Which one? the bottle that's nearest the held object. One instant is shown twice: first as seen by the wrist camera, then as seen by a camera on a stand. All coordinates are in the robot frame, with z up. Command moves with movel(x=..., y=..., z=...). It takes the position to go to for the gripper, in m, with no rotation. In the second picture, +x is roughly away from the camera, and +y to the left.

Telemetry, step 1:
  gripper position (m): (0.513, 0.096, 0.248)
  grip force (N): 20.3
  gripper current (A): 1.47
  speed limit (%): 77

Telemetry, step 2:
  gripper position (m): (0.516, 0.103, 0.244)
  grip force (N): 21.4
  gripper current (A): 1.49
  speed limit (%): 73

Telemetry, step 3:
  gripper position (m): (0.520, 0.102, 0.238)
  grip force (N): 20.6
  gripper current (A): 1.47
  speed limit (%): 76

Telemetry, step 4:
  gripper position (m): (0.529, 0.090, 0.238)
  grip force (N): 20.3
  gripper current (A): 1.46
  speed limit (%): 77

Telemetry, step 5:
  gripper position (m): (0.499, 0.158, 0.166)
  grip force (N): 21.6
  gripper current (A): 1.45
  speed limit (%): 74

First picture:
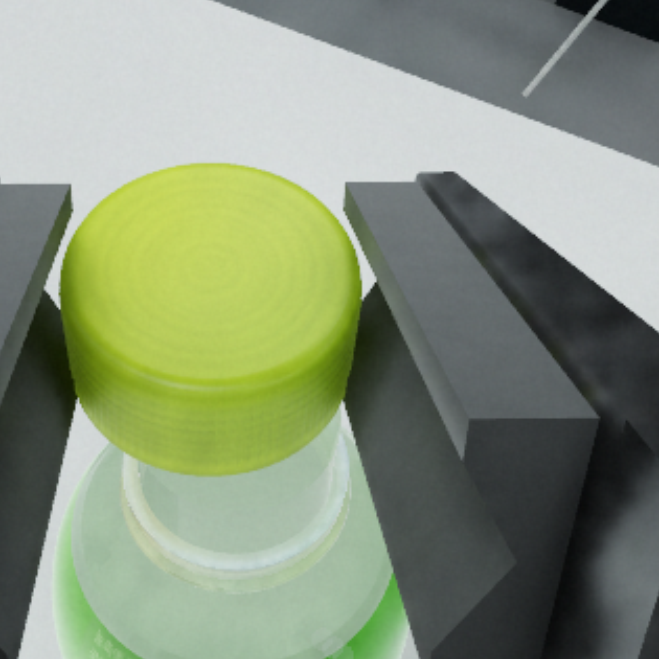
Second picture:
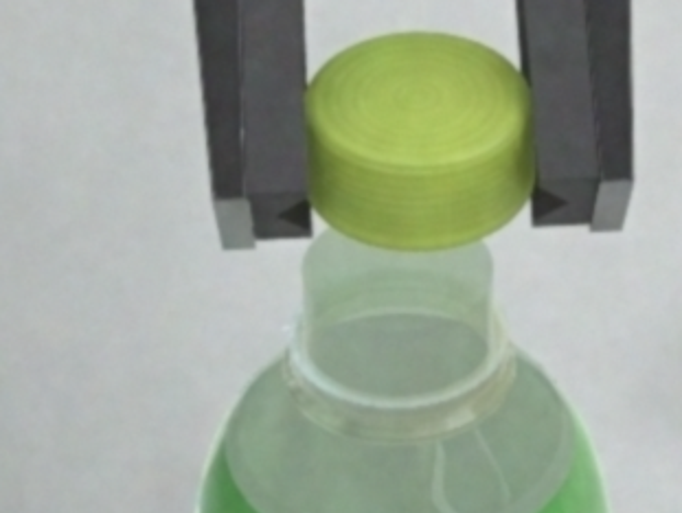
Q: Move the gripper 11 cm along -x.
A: movel(x=0.389, y=0.158, z=0.166)
